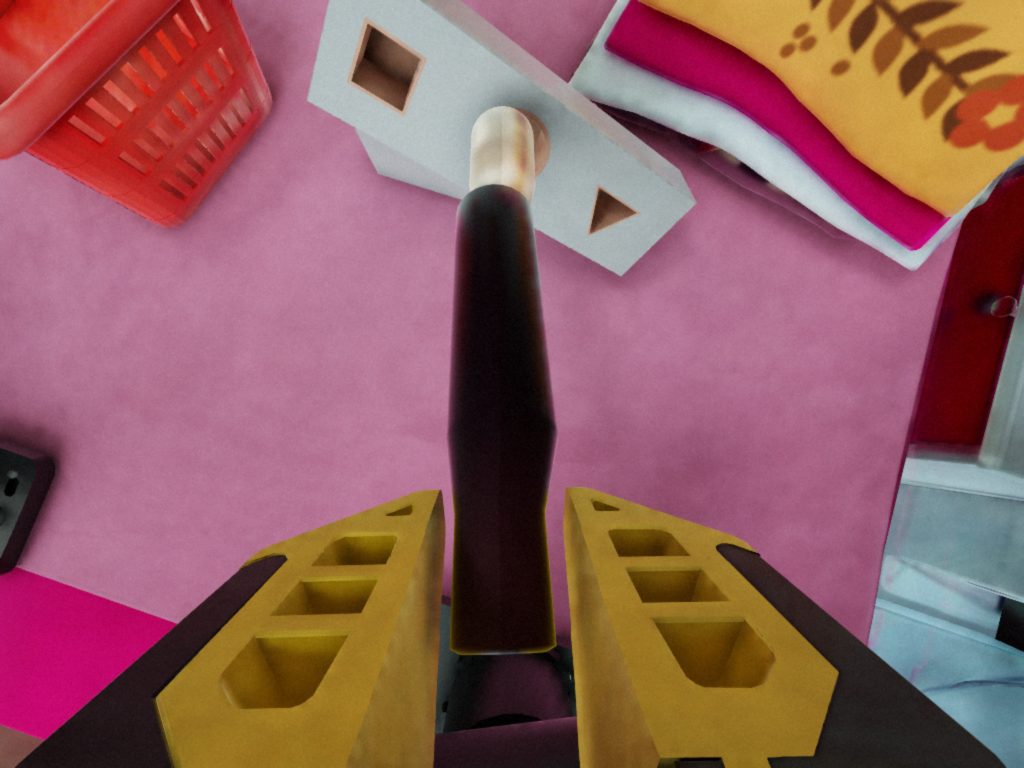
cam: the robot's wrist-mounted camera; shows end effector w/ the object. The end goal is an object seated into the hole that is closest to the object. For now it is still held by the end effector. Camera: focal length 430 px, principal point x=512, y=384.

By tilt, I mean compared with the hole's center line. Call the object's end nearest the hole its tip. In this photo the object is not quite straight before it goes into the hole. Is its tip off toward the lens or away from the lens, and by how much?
Toward the lens, 2°
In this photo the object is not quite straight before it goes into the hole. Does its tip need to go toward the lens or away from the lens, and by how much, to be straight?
Away from the lens, 2°
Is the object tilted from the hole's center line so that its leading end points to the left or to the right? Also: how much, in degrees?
0 degrees
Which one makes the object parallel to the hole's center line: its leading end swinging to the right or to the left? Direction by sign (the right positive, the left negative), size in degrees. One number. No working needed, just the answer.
0
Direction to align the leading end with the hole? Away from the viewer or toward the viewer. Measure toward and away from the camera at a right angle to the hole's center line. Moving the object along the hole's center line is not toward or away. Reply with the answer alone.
away
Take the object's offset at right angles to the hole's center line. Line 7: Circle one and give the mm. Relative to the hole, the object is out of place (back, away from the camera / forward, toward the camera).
Forward, toward the camera, 12.1 mm
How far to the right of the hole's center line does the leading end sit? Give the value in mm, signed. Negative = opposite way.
-3.7
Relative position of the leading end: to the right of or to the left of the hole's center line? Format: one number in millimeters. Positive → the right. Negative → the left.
-3.7
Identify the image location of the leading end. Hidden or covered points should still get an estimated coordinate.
x=502, y=138
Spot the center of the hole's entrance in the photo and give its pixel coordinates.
x=512, y=150
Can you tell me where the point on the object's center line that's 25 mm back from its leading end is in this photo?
x=504, y=174
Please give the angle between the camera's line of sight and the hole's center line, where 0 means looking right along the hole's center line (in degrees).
25 degrees
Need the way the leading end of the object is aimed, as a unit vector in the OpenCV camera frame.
[-0.04, -0.82, 0.57]
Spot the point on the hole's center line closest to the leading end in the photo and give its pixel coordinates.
x=513, y=169
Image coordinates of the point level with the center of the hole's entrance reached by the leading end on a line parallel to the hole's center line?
x=501, y=119
